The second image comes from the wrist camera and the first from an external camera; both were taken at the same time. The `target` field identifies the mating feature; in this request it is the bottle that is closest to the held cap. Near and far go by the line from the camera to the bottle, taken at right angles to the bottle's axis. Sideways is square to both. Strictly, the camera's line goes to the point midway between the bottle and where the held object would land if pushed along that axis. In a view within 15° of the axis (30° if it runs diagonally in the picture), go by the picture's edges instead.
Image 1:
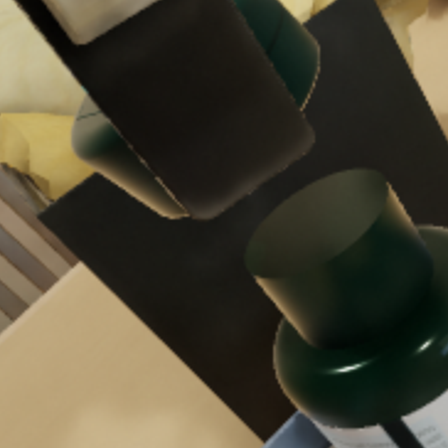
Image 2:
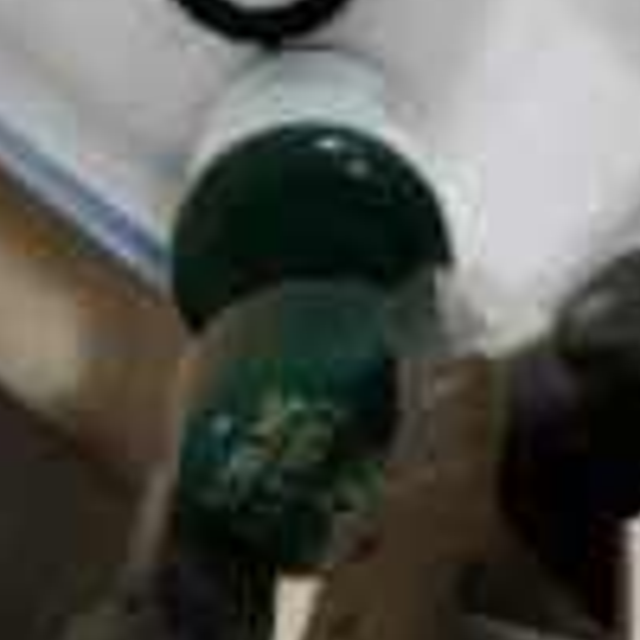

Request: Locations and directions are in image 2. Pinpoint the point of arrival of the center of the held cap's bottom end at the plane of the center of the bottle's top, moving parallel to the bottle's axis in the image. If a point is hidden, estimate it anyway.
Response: (311, 335)
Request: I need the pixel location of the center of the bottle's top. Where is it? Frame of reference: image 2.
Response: (311, 324)
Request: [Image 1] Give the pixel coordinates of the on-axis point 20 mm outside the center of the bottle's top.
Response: (254, 133)
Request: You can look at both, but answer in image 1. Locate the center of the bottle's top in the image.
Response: (315, 220)
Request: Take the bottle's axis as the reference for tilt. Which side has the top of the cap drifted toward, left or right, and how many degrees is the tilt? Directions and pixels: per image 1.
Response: Left, 14°
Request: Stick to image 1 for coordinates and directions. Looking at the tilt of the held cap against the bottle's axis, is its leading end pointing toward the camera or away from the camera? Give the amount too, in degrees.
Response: Away, 2°
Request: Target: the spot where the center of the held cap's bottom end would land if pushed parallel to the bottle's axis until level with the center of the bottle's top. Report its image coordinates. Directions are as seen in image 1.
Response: (307, 223)
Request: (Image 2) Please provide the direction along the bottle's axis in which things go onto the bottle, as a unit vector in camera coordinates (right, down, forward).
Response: [-0.05, -0.43, 0.90]
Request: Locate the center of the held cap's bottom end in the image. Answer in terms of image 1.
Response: (237, 125)
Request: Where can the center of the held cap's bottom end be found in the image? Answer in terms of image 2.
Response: (310, 397)
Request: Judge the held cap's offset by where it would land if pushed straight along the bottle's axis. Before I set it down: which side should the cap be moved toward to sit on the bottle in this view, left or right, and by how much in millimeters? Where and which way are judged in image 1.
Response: Right, 1.6 millimeters
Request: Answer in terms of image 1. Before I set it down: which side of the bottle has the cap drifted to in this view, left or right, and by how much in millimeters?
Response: Left, 1.6 millimeters
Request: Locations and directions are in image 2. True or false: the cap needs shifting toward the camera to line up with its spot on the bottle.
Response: True
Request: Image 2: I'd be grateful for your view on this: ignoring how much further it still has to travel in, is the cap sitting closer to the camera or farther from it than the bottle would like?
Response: farther
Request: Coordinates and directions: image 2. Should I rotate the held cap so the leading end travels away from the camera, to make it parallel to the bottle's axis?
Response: Yes
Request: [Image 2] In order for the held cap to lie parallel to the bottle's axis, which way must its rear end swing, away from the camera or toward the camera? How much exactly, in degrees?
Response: Toward, 11°
